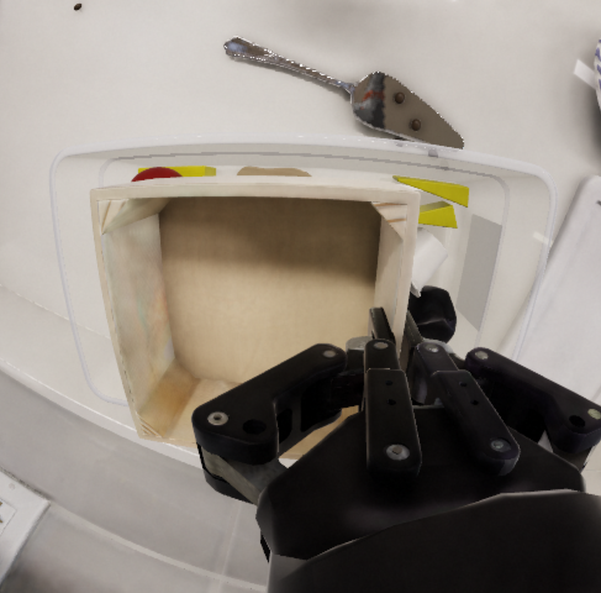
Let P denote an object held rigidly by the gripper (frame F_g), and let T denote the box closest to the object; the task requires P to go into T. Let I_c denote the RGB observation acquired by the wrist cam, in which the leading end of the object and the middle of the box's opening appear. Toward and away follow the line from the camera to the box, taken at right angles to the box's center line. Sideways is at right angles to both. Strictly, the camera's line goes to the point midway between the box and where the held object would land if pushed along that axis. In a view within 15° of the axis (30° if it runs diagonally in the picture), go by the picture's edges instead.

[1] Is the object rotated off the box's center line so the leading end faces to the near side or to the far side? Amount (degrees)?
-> 1 degree to the far side
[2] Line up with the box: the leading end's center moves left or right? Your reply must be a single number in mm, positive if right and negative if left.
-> 10
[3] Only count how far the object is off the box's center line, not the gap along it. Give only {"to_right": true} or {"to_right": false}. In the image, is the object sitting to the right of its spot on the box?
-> {"to_right": false}
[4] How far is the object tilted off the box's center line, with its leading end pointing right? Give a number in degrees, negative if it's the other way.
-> -1
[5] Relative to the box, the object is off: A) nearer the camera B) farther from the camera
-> A
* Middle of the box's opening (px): (278, 307)
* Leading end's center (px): (267, 292)
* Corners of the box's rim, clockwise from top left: (53, 158), (554, 179), (483, 433), (95, 394)
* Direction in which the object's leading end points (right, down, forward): [0.04, -0.38, 0.92]
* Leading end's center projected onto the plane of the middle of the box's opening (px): (269, 288)
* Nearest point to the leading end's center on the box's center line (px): (276, 312)
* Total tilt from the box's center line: 1 degree
